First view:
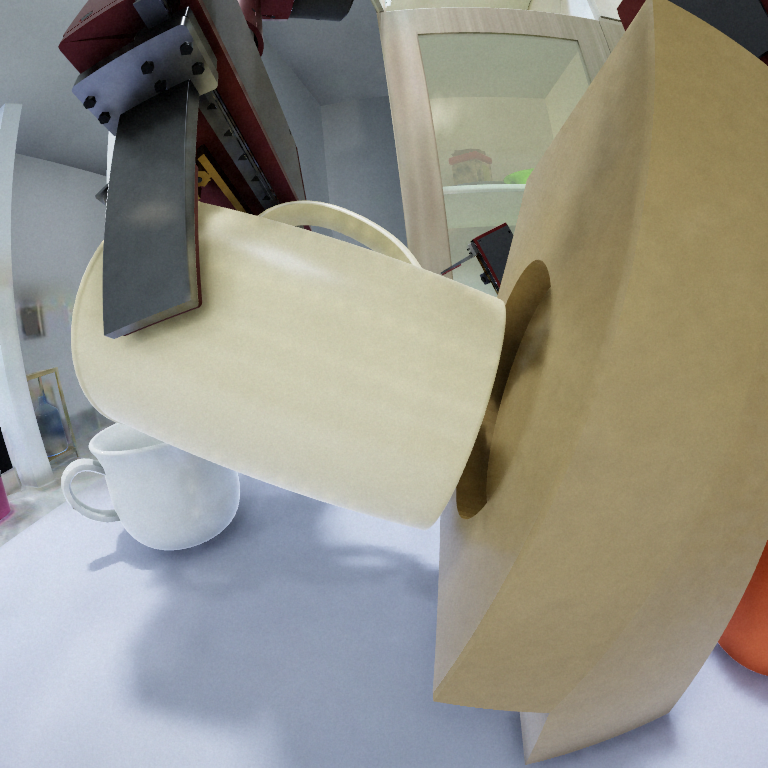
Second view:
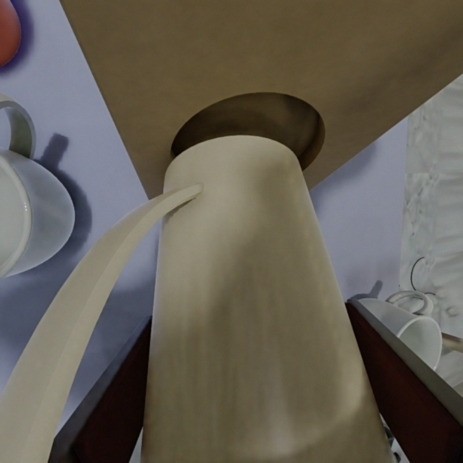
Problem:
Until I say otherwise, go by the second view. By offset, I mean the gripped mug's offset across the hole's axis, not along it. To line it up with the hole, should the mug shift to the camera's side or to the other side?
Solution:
the camera's side

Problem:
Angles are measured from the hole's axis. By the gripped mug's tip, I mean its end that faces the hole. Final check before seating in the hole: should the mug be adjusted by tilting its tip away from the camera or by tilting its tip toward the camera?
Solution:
It should be adjusted by tilting its tip 2° toward the camera.

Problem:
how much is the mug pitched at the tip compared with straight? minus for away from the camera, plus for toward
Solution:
-2°

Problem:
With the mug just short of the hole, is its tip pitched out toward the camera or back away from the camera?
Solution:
Back away from the camera

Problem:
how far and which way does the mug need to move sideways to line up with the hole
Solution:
8.4 mm right

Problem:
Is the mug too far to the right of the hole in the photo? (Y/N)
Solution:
N

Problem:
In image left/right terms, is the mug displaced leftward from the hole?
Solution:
Yes
